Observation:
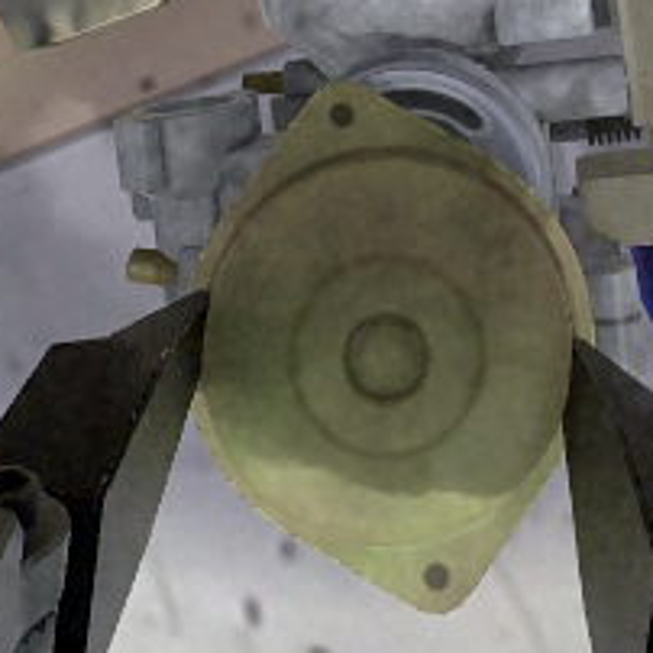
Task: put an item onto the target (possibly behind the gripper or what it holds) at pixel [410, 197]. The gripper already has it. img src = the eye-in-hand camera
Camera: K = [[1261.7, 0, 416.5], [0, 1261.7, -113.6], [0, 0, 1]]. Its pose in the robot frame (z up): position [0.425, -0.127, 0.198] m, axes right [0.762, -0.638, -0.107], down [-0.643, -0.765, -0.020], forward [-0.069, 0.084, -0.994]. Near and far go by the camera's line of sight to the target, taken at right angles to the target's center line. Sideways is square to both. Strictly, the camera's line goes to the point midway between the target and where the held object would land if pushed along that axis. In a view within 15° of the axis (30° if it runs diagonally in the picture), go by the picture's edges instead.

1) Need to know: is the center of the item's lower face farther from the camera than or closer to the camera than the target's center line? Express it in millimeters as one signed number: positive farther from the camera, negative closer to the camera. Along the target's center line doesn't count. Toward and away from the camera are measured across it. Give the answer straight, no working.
16.3
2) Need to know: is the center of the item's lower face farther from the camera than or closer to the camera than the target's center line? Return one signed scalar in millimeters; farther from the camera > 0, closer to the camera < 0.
16.3
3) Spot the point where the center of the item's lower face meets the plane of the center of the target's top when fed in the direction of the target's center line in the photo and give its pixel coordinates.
(393, 325)
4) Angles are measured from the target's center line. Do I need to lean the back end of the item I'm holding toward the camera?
No.
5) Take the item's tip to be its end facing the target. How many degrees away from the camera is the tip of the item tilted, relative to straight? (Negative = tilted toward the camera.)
10°
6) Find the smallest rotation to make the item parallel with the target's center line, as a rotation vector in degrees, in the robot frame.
[2, -10, 0]
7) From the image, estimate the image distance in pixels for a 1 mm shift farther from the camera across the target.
7.6
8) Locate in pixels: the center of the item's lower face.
(388, 338)
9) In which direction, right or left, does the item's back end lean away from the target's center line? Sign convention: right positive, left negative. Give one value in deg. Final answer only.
3
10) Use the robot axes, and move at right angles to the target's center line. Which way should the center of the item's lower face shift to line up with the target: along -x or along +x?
+x
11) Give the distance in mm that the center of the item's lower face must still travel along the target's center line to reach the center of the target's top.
Unclear from nearly end-on: probably 0 to 12 mm. A side view would help.
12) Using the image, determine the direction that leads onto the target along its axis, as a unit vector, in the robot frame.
[0.00, 0.00, -1.00]
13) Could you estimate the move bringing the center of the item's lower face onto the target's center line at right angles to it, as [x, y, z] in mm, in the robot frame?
[12.5, 11.4, 0.0]
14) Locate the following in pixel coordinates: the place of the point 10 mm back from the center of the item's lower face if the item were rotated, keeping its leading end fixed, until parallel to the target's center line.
(377, 366)
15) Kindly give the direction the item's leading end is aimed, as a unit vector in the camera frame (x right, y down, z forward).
[-0.01, 0.16, 0.99]
